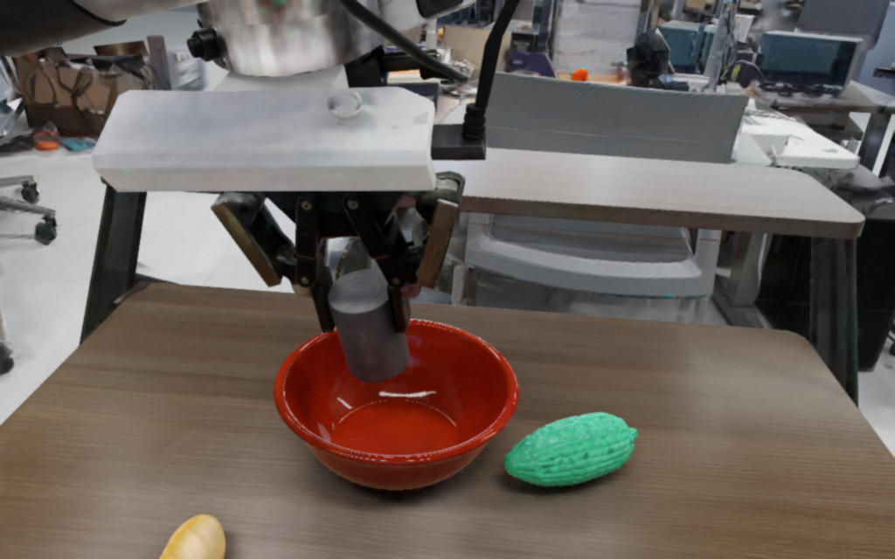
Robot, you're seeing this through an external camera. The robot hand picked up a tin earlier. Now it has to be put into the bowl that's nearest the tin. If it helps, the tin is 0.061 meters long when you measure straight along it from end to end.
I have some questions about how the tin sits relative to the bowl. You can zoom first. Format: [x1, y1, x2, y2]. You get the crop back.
[180, 69, 670, 559]
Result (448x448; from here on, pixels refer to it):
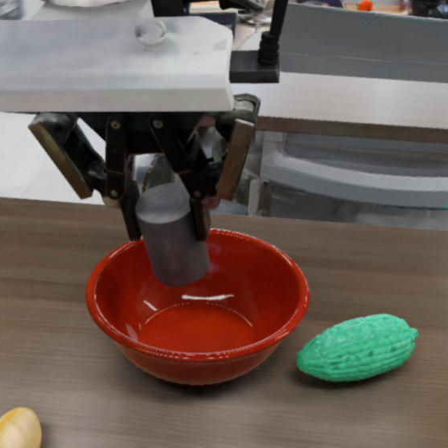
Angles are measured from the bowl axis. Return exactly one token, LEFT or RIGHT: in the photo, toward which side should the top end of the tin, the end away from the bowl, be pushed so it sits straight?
RIGHT
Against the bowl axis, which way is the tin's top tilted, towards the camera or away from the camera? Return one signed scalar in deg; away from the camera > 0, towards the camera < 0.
-10
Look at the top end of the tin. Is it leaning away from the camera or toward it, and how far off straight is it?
Toward the camera, 10 degrees
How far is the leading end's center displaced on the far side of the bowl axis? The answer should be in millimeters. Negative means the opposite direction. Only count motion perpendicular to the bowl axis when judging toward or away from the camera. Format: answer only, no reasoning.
10.5
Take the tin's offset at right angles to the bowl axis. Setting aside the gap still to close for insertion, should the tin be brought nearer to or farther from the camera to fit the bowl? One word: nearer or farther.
nearer
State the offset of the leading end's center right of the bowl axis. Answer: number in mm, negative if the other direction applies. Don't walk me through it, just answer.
-13.1
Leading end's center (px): (181, 265)
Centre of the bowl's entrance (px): (199, 282)
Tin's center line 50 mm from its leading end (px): (168, 213)
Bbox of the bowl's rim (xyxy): [93, 230, 301, 352]
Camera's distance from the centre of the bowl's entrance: 47.0 cm
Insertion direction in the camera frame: [-0.05, 0.89, 0.46]
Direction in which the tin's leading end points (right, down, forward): [0.12, 0.78, 0.61]
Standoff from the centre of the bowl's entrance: 7.3 mm
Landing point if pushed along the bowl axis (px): (181, 274)
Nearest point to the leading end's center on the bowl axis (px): (199, 274)
